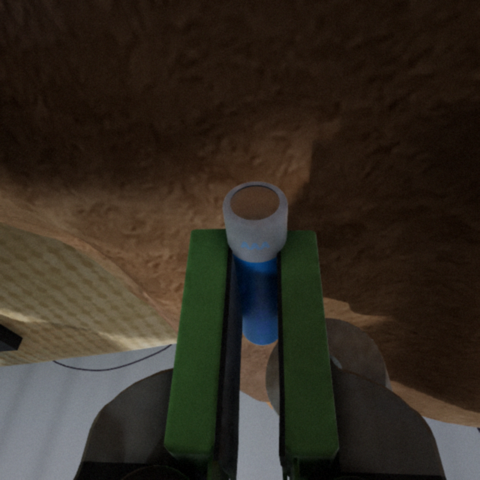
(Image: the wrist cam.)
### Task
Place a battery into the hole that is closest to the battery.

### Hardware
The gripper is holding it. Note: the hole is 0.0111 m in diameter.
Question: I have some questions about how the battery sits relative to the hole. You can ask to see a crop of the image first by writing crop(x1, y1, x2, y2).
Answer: crop(140, 190, 420, 470)
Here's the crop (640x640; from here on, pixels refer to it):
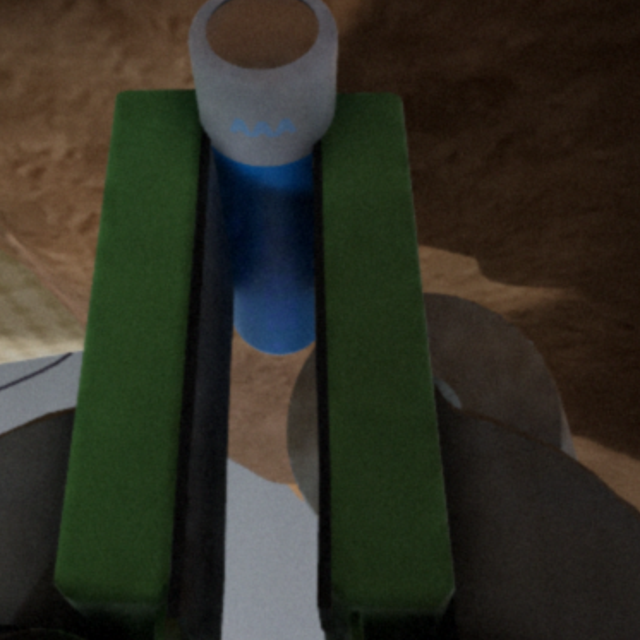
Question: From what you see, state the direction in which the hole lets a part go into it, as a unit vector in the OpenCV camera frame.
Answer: [0.38, 0.60, 0.70]
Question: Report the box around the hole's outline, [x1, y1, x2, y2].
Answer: [371, 373, 462, 464]
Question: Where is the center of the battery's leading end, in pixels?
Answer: (279, 316)
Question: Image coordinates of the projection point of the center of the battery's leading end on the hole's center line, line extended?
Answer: (367, 340)
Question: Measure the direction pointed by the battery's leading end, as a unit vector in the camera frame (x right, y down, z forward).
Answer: [0.07, 0.63, 0.77]
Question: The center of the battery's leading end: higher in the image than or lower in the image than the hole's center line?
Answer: Higher
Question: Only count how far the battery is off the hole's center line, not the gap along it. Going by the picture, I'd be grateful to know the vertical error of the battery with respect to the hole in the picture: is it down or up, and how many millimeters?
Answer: Up, 4 mm
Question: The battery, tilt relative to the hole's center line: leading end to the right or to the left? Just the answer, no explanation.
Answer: Left
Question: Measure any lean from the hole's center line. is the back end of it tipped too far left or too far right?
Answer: right
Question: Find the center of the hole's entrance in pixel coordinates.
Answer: (416, 417)
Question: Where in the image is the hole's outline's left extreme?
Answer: (371, 423)
